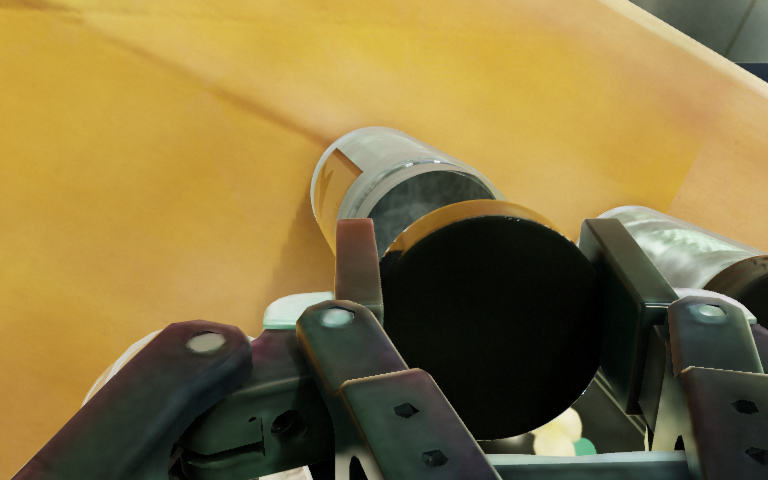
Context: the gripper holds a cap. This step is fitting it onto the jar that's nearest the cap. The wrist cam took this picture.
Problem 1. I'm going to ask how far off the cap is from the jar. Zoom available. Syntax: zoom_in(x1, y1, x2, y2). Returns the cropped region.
zoom_in(160, 50, 590, 480)
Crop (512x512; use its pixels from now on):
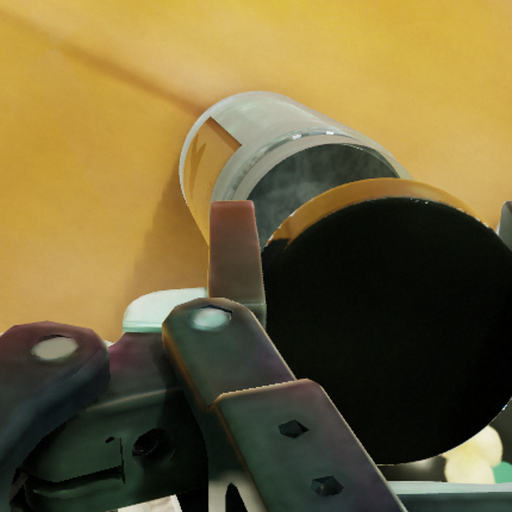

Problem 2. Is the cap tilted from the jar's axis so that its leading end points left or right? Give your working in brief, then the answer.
Leading end at (380, 308)
10 mm back along its center line: (390, 330)
If it were straight, that would be at (398, 327)
The difference has a component of 8.1 px left
At about 6.16 px/mm, that's 8.1 / 6.16 = 1.3 mm
Its tail end leans asin(1.3 / 10) = 7° that way, so its leading end points right
So: Right

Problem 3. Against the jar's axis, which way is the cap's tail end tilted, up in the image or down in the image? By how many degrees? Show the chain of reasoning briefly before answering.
Leading end at (380, 308)
10 mm back along its center line: (390, 330)
If it were straight, that would be at (398, 327)
The difference has a component of 3.3 px down in the image
At about 6.09 px/mm, that's 3.3 / 6.09 = 0.5 mm
Its tail end leans asin(0.5 / 10) = 3° that way, so its leading end points up in the image
So: Down, 3°

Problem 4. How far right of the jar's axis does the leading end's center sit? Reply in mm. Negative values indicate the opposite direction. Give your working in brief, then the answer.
Leading end at (380, 308), jar at (325, 235)
Gap along the axis ≈ 34.4 mm
Pushed straight on, it lands at (330, 256)
Its miss has a component of 5.5 px right
Scale that way ≈ 4.93 px/mm
Offset = 5.5 / 4.93 = 1.1 mm
So: 1.1

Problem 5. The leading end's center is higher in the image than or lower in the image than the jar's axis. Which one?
Lower

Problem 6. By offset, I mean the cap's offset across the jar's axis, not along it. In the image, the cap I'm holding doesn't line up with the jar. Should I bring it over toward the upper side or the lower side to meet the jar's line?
upper
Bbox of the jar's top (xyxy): [235, 144, 413, 323]
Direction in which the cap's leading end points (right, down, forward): [-0.05, -0.28, 0.96]
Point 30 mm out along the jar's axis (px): (367, 276)
